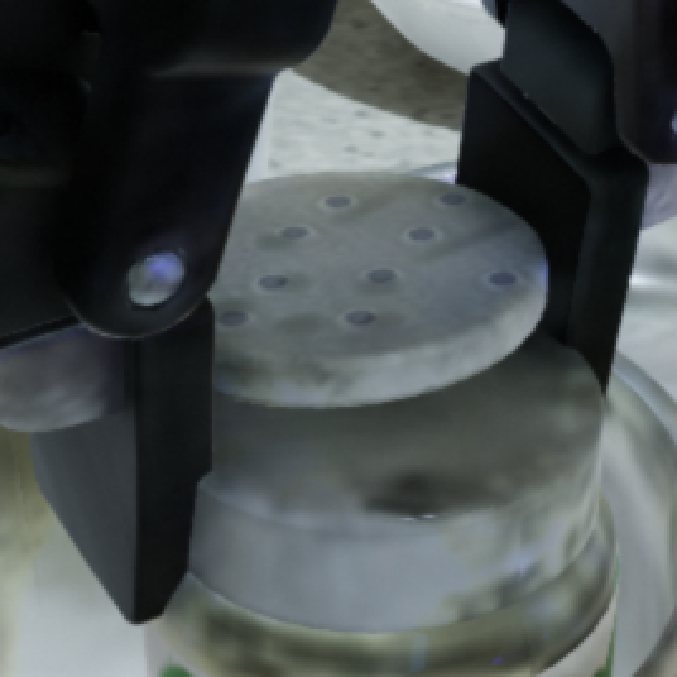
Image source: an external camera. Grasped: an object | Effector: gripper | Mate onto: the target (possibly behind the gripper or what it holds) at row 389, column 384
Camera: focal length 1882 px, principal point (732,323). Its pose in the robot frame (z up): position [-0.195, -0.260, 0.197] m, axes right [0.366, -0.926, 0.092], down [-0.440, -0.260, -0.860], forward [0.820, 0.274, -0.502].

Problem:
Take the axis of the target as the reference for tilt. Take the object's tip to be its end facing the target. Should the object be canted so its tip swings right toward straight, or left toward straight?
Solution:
Left
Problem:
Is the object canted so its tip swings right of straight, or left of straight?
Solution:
Right
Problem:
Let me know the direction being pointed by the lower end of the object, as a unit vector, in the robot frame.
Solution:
[0.00, -0.05, -1.00]
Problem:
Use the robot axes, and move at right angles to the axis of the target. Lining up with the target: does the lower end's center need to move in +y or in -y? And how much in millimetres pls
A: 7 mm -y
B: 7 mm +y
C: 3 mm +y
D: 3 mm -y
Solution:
A
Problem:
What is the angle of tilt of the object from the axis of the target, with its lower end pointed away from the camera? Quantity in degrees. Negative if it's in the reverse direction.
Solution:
-1.4
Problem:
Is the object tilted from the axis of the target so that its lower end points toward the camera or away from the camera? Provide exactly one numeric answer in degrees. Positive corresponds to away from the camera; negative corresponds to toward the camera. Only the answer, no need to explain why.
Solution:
-1.4
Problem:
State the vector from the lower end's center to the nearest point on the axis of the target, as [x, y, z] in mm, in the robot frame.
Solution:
[-3.8, -7.1, 0.0]
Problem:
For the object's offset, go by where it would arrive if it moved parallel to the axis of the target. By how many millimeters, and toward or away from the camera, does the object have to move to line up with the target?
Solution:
7 mm toward the camera.
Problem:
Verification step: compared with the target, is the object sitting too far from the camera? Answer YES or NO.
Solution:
YES
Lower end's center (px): (338,302)
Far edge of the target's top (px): (381,279)
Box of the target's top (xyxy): [154, 280, 604, 521]
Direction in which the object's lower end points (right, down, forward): [-0.05, 0.87, 0.49]
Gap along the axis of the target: 5 mm
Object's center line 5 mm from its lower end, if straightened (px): (337,255)
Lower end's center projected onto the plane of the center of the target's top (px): (339,350)
